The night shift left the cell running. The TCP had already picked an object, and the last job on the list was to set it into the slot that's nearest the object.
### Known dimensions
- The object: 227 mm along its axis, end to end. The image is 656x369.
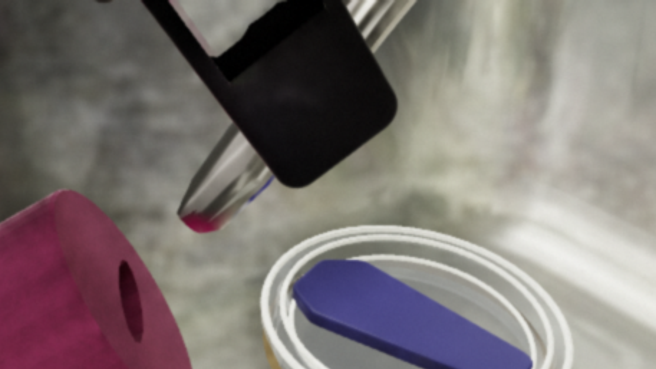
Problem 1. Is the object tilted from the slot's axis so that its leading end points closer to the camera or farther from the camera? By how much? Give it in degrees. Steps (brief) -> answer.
If it were straight, the object would be seen about 81° from end-on
It's seen about 72° from end-on
Its rear end leans 81 - 72 = 9° closer to the camera, so its leading end points farther from the camera
Answer: farther, 9°
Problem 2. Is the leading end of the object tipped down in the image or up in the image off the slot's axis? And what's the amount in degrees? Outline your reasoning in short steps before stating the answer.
Leading end at (190, 222)
30 mm back along its center line: (302, 91)
If it were straight, that would be at (339, 139)
The difference has a component of 58.5 px up in the image
At about 6.01 px/mm, that's 58.5 / 6.01 = 9.7 mm
Its rear end leans asin(9.7 / 30) = 19° that way, so its leading end points down in the image
Answer: down, 19°
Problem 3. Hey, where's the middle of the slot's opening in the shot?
(130, 298)
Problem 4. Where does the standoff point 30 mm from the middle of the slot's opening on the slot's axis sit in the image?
(276, 219)
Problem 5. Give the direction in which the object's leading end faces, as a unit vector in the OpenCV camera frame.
[-0.66, 0.69, 0.29]
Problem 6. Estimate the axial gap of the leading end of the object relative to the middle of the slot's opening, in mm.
16.3 mm
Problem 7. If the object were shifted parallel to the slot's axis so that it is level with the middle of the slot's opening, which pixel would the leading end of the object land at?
(111, 265)
